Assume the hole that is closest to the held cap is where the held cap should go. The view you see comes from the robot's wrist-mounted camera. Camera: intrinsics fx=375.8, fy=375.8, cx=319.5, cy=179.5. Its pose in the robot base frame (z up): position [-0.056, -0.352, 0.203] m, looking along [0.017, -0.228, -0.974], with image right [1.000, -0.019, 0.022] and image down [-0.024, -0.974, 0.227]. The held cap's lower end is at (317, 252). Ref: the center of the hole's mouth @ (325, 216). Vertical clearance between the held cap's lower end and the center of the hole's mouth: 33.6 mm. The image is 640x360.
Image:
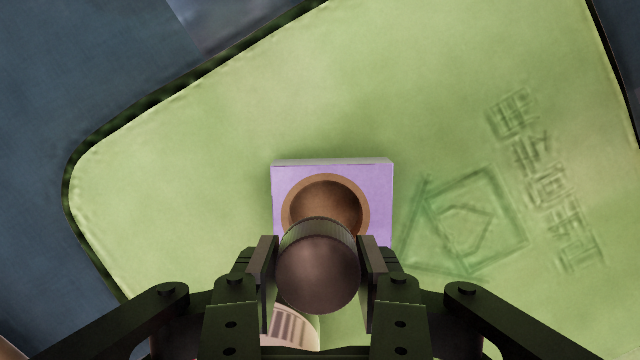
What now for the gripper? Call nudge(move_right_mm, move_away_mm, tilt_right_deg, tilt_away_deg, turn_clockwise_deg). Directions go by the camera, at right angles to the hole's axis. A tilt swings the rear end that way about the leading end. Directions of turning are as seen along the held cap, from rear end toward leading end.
nudge(4.8, -3.9, 1, 1, 0)
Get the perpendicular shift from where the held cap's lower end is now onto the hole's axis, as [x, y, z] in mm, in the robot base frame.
[4.6, 4.1, 0.0]
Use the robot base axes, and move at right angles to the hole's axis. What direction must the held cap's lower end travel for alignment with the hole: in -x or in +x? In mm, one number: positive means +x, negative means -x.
5
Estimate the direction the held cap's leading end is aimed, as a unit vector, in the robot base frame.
[0.02, -0.01, -1.00]
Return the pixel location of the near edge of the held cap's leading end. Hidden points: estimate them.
(314, 214)
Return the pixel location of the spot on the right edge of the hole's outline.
(363, 213)
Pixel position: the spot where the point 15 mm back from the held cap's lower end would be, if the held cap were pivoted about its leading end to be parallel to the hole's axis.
(318, 268)
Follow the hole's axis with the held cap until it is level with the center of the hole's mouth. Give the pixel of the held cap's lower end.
(316, 224)
